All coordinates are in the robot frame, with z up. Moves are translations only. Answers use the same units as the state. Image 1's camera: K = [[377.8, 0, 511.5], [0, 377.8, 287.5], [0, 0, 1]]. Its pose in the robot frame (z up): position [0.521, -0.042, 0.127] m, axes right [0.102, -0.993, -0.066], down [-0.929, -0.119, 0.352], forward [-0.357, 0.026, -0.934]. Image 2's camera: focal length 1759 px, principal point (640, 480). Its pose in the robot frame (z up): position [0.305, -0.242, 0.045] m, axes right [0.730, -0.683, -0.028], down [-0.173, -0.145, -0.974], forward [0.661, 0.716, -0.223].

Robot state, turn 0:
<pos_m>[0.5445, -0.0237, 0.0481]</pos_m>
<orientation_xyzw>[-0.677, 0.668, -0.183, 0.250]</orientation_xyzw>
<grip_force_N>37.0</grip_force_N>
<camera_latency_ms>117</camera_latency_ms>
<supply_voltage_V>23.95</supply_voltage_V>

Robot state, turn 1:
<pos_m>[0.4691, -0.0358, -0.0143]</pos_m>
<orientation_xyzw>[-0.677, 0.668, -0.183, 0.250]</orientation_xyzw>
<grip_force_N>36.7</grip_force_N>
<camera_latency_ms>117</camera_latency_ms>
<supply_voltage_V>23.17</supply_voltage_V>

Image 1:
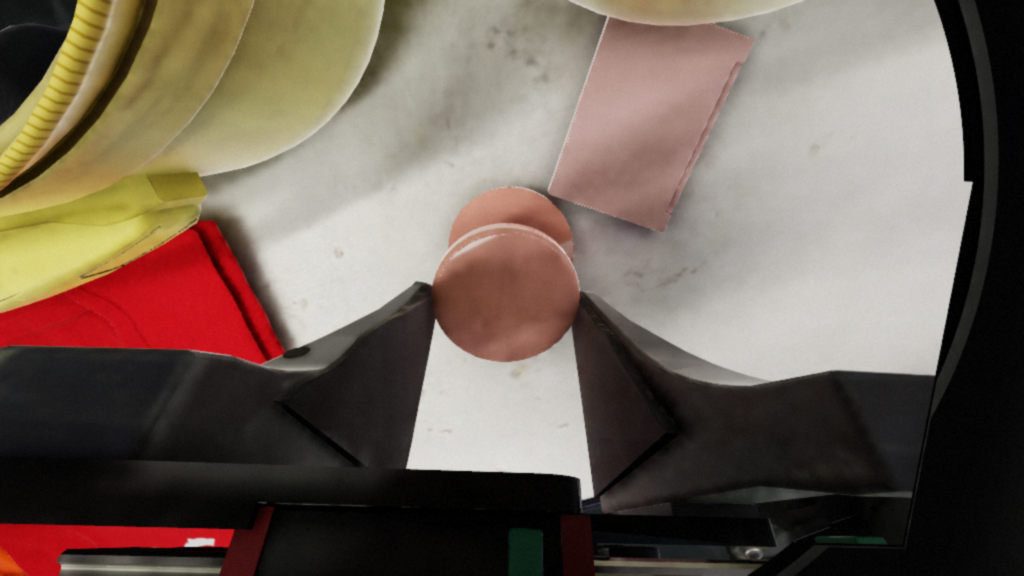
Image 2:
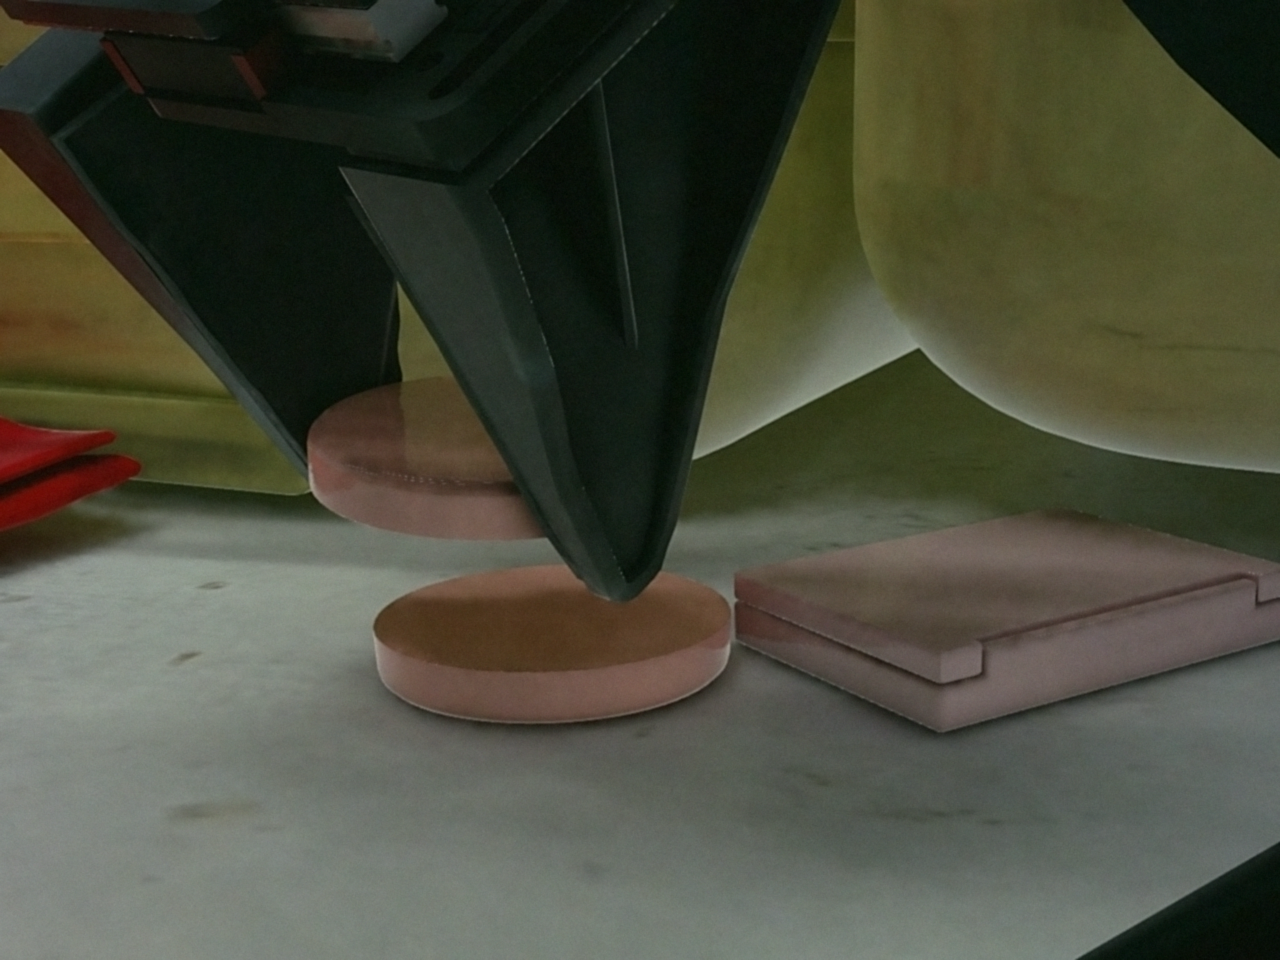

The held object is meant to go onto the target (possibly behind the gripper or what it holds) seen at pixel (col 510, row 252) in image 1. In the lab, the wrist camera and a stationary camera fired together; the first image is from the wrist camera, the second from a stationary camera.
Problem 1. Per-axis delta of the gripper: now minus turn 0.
[-0.0754, -0.0121, -0.0624]
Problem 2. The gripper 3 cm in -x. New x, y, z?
[0.4391, -0.0358, -0.0143]
